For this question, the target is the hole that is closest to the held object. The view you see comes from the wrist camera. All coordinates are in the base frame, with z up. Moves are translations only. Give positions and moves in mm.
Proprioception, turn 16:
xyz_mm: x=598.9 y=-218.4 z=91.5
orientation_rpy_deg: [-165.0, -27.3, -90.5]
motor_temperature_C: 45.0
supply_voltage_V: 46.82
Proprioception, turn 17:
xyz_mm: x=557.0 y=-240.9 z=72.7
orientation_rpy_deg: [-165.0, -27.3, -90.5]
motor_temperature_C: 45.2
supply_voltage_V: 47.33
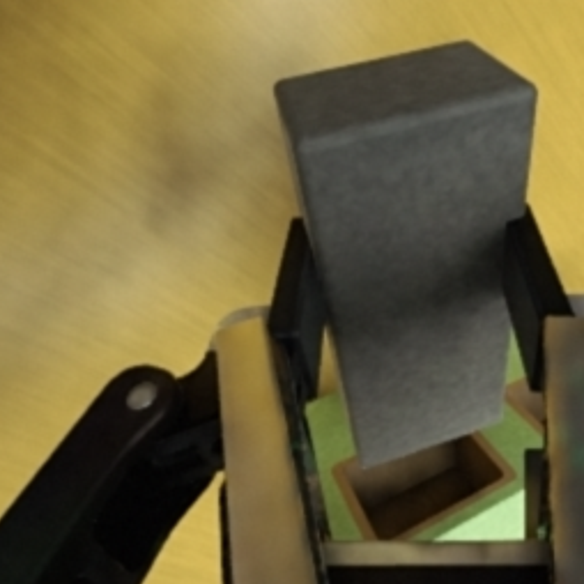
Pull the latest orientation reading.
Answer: [-165.0, -27.3, -90.5]
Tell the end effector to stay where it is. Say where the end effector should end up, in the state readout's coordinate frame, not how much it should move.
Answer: x=557.0 y=-240.9 z=72.7
